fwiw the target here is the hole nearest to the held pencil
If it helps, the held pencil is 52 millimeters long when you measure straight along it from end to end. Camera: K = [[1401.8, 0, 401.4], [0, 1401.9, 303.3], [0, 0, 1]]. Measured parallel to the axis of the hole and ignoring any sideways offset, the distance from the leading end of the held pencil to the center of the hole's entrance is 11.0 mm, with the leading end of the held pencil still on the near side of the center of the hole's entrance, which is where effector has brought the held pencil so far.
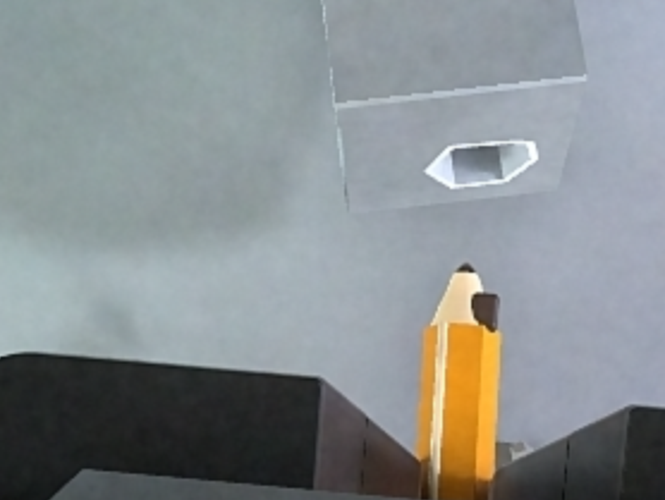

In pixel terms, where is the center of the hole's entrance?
(482, 163)
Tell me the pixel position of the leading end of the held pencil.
(466, 256)
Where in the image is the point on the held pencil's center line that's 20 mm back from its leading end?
(458, 405)
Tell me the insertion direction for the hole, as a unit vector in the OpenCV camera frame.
[-0.12, -0.94, 0.31]
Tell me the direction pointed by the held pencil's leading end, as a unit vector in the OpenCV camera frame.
[0.07, -0.97, 0.22]
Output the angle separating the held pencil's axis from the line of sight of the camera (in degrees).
75.3
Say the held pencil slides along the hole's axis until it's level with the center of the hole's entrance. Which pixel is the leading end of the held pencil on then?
(456, 180)
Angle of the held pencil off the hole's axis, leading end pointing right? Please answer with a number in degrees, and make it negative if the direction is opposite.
11.1
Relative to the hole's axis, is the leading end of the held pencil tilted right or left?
Right
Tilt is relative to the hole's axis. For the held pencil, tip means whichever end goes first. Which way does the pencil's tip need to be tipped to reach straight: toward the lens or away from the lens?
Away from the lens, by 4.3°.
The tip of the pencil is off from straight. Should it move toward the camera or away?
away
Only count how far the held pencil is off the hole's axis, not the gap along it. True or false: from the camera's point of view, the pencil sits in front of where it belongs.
False
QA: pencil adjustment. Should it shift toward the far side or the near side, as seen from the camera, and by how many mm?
Near side, 4.5 mm
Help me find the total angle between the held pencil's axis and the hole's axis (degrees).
11.9
